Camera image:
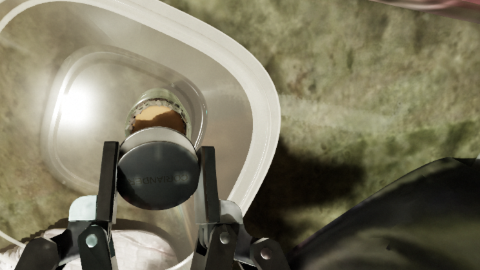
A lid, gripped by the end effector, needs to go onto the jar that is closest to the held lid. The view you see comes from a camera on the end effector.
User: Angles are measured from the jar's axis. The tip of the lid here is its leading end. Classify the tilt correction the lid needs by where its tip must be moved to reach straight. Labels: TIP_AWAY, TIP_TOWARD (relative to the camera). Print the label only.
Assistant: TIP_AWAY
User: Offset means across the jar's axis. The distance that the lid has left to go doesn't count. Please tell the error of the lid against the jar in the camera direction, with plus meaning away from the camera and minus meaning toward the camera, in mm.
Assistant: +13 mm
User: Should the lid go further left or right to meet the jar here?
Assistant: right
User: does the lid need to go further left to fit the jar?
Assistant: no
